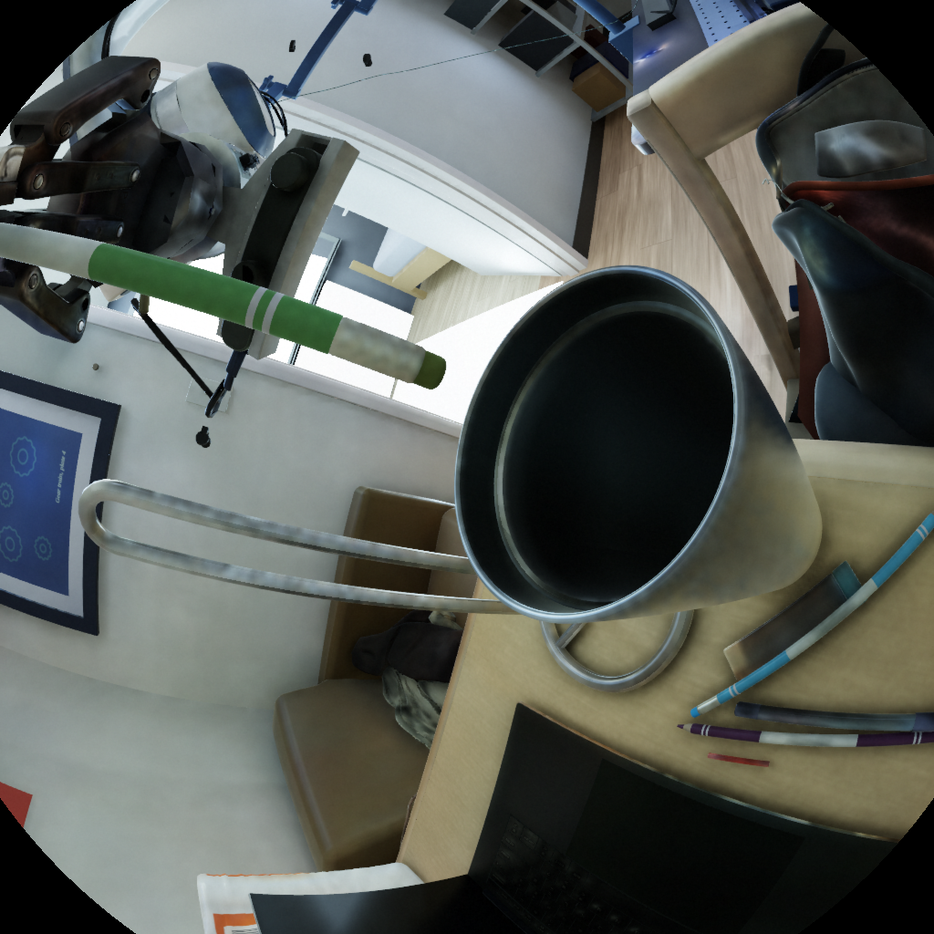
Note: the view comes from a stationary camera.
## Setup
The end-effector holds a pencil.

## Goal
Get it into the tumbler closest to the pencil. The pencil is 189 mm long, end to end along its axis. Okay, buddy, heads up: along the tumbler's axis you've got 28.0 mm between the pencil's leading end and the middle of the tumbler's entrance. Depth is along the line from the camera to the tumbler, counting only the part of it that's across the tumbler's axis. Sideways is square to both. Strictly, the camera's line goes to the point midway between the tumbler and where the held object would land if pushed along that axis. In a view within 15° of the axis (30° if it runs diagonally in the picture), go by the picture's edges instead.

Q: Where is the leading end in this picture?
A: (441, 375)

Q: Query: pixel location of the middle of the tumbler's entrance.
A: (557, 426)

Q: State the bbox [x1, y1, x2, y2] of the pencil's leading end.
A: [433, 359, 449, 391]

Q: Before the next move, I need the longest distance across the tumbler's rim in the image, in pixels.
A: 356 px

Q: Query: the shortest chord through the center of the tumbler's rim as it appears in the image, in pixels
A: 257 px

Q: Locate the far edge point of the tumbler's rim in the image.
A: (476, 390)

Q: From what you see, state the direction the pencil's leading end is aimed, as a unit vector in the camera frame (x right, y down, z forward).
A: [0.87, 0.29, 0.39]

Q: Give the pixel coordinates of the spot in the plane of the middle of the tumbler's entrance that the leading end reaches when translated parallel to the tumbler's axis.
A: (553, 423)

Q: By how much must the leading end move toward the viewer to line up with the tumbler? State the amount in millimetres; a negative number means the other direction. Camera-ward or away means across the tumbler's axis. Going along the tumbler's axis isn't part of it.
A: 1.5

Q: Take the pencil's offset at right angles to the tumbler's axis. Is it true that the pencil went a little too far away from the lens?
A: Yes

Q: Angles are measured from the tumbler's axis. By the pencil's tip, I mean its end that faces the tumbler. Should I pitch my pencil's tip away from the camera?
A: Yes.

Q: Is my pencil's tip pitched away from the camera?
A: No.

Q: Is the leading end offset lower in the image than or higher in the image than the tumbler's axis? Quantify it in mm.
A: higher, 0.2 mm
